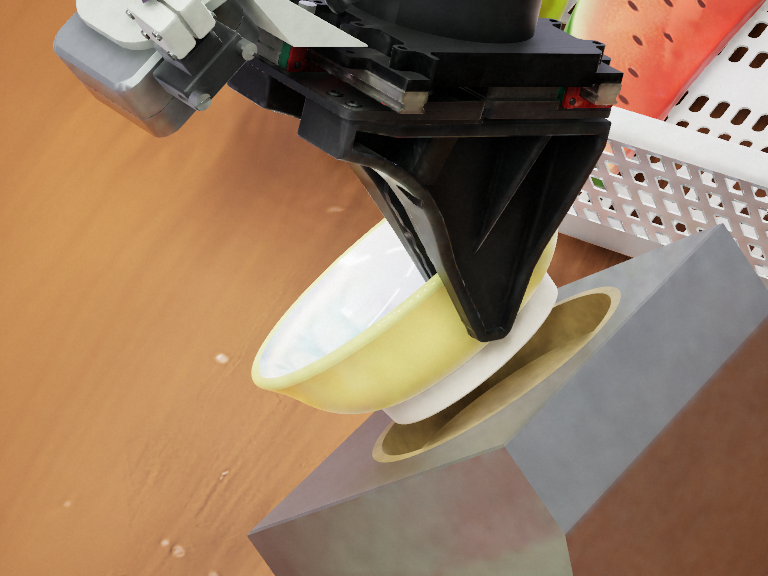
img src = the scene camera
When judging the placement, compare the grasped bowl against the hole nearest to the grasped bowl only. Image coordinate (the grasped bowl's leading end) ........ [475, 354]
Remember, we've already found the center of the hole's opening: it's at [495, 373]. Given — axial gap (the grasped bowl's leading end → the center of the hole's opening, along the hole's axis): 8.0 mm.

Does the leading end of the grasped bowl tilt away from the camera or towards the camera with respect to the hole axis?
away

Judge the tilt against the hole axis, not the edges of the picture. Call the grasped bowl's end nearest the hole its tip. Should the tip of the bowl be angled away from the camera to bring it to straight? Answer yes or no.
no

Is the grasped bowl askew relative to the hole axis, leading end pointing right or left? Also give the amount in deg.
right, 6 degrees

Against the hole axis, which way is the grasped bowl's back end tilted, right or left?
left

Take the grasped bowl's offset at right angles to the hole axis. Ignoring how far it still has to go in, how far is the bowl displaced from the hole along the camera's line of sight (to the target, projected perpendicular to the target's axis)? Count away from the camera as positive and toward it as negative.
+4.0 mm

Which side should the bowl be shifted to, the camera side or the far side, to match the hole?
The camera side, 4.0 mm.

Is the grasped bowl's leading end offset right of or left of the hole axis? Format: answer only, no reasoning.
left

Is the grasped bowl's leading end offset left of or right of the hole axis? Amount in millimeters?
left, 1.8 mm
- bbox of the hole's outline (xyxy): [381, 293, 610, 455]
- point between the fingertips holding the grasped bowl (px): [454, 329]
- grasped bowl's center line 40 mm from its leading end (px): [398, 261]
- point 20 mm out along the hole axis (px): [461, 323]
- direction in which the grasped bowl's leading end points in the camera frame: [0.63, 0.75, 0.21]
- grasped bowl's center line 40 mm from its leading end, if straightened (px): [407, 253]
